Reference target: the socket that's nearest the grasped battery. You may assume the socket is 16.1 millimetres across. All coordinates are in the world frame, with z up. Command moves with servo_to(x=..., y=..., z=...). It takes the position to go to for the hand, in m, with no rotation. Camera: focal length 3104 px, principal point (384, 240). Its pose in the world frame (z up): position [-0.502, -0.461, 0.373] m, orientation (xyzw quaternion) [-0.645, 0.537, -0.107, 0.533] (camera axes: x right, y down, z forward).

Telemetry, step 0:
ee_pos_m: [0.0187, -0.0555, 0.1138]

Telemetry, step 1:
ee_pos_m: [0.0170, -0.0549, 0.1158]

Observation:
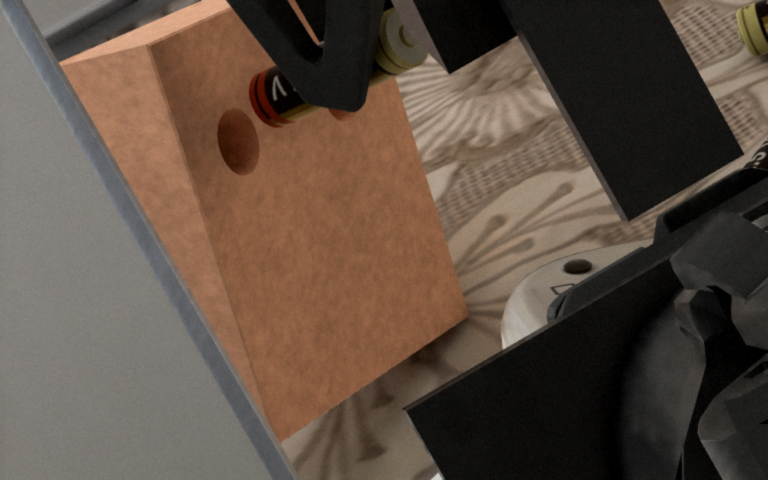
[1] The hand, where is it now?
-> [0.0170, -0.0549, 0.1158]

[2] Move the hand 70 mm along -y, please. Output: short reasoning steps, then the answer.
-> Now at [0.0170, -0.0549, 0.1158]
Move by [0.0000, -0.0700, 0.0000]
x: 0.0170 + 0.0000 = 0.0170
y: -0.0549 - 0.0700 = -0.1249
z: 0.1158 + 0.0000 = 0.1158
Answer: servo_to(x=0.0170, y=-0.1249, z=0.1158)

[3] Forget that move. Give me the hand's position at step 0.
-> [0.0187, -0.0555, 0.1138]

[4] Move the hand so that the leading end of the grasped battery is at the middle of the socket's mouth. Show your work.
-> Now at [0.0170, -0.0549, 0.1158]
Move by [-0.0040, 0.0113, -0.0069]
x: 0.0170 - 0.0040 = 0.0130
y: -0.0549 + 0.0113 = -0.0436
z: 0.1158 - 0.0069 = 0.1089
Answer: servo_to(x=0.0130, y=-0.0436, z=0.1089)
